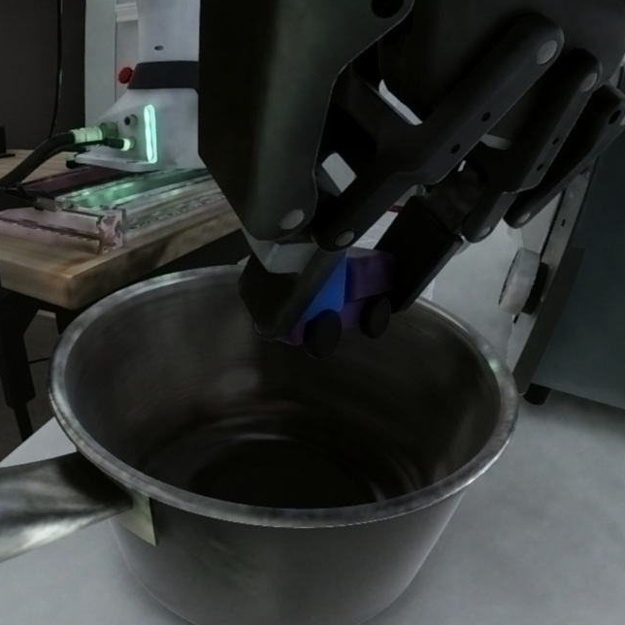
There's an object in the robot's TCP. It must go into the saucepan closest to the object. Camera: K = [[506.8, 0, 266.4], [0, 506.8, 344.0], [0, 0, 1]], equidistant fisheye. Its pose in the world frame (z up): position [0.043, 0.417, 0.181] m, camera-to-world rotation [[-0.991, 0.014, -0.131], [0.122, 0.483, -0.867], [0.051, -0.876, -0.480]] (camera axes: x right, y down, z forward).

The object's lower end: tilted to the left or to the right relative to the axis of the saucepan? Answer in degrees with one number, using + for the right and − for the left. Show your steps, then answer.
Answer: Lower end at (323, 339)
10 mm back along its center line: (324, 309)
If it were straight, that would be at (326, 311)
The difference has a component of 1.6 px to the left
At about 3.14 px/mm, that's 1.6 / 3.14 = 0.5 mm
Its back end leans asin(0.5 / 10) = 3° that way, so its lower end points to the right
Final answer: 3
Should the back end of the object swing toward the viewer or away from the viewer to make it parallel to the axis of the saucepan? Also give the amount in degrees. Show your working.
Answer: If it were straight, the object would be seen about 62° from end-on
It's seen about 71° from end-on
Its back end leans 71 - 62 = 9° away from the viewer, so its lower end points toward the viewer
Final answer: 9° toward
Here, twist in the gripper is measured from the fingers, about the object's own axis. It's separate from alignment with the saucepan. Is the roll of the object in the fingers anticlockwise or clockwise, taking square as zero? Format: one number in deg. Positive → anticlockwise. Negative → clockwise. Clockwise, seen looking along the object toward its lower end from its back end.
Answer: 9
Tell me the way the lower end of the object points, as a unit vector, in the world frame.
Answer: [-0.01, 0.17, -0.99]
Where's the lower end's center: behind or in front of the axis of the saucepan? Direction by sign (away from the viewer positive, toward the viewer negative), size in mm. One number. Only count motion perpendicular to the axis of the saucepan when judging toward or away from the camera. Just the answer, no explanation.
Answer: -1.0
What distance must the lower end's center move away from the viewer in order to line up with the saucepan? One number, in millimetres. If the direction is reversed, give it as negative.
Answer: 1.0
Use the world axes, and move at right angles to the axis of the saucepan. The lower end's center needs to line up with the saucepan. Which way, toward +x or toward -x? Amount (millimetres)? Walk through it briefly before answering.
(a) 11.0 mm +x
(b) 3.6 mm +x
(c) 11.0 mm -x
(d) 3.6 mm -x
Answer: Move to the right ≈ -11.6 mm, along [-0.97, 0.23, 0.00]
Move away from the viewer ≈ 1.0 mm, along [-0.23, -0.97, 0.00]
x: -11.6 × -0.97 + 1.0 × -0.23 = 11.0 mm
Final answer: a
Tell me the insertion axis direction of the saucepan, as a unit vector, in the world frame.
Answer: [0.00, 0.00, -1.00]
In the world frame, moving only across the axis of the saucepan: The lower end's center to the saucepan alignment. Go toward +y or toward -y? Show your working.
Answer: Move to the right ≈ -11.6 mm, along [-0.97, 0.23, 0.00]
Move away from the viewer ≈ 1.0 mm, along [-0.23, -0.97, 0.00]
y: -11.6 × 0.23 + 1.0 × -0.97 = -3.6 mm
Final answer: -y
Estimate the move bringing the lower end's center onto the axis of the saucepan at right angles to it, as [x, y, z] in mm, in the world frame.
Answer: [11.1, -3.6, 0.0]
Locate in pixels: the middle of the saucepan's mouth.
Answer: (287, 343)
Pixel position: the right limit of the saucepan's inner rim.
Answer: (497, 364)
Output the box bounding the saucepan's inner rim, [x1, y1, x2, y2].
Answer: [60, 267, 505, 506]
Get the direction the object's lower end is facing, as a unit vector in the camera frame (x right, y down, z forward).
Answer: [-0.02, 0.94, 0.33]
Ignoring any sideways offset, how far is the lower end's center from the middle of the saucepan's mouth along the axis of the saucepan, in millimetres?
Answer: 3.4 mm
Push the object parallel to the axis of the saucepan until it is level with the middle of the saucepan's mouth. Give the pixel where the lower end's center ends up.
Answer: (321, 348)
